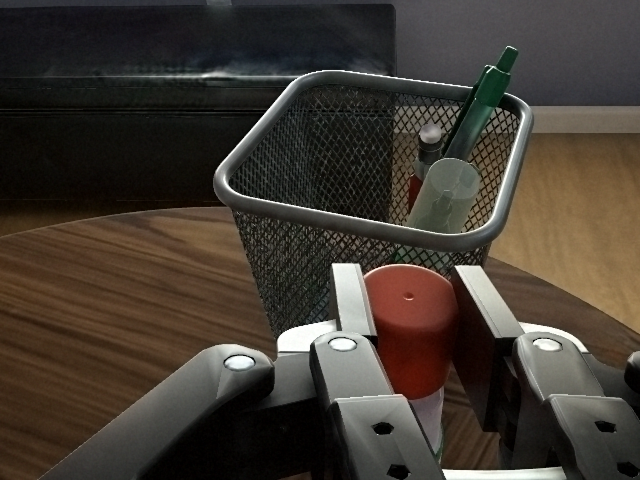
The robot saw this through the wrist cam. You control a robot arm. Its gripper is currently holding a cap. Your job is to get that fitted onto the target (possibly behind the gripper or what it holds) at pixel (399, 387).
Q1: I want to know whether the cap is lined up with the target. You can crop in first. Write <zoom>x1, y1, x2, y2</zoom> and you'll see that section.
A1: <zoom>290, 260, 510, 480</zoom>
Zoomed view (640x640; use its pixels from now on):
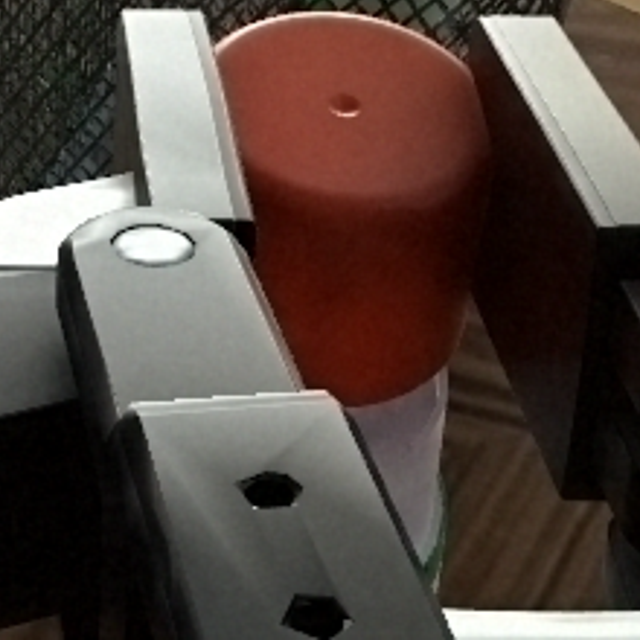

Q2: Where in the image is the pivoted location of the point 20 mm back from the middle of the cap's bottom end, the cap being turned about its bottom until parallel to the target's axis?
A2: [322, 128]

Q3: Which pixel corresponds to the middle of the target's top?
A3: [317, 370]

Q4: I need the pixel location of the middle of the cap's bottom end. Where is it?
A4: [312, 292]

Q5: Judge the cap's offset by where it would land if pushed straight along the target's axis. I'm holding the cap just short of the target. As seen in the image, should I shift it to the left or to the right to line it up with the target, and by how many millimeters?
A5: To the right, 0.8 mm

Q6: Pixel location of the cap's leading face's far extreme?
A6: [318, 188]

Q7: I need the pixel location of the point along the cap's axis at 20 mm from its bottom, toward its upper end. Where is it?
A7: [342, 119]

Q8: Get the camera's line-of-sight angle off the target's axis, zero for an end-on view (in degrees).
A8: 38.2°

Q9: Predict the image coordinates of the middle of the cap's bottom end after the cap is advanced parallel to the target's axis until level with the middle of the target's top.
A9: [308, 370]

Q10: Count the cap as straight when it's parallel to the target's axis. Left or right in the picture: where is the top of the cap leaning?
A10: Right

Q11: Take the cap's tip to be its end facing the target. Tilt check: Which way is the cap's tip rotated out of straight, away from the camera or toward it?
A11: The tip is rotated 3.9° toward the camera.

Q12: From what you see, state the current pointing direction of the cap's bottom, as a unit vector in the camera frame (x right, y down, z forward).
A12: [-0.05, 0.80, 0.60]

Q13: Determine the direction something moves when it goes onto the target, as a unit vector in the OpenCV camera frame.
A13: [0.03, 0.76, 0.64]

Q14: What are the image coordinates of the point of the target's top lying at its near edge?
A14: [310, 480]
